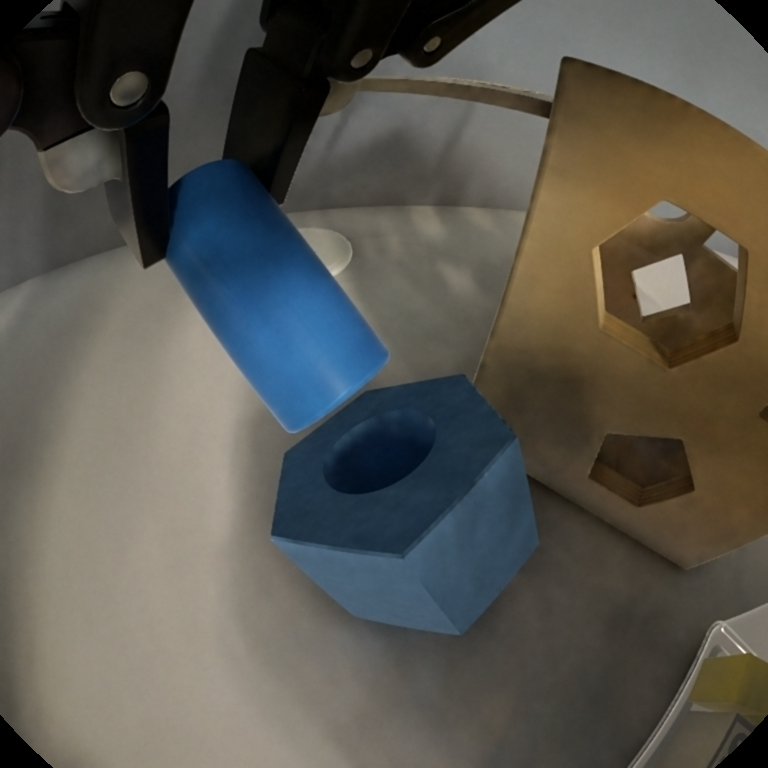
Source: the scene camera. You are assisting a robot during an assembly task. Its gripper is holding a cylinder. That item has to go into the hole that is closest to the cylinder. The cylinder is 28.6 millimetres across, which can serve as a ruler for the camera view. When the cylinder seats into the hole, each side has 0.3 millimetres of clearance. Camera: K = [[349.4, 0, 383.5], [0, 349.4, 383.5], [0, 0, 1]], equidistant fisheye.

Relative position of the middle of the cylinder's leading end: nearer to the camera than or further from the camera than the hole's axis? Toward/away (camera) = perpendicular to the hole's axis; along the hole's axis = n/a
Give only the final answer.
further

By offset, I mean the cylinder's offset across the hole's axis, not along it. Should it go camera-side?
Yes.

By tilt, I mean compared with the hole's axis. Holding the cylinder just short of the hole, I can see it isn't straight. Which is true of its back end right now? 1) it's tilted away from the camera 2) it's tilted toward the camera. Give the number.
1

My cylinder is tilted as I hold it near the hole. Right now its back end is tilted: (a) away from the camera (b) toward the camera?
a

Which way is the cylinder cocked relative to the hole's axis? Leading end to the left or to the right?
right

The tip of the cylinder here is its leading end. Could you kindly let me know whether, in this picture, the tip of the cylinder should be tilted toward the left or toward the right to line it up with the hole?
The tip should be tilted toward the left.
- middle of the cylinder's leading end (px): (340, 394)
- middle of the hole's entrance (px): (377, 447)
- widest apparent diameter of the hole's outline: 123 px
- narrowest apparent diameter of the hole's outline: 69 px
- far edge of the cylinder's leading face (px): (339, 387)
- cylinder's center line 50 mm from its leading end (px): (214, 223)
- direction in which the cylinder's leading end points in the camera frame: [0.59, 0.79, 0.16]
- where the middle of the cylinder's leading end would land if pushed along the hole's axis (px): (370, 447)
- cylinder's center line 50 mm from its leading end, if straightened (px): (232, 184)
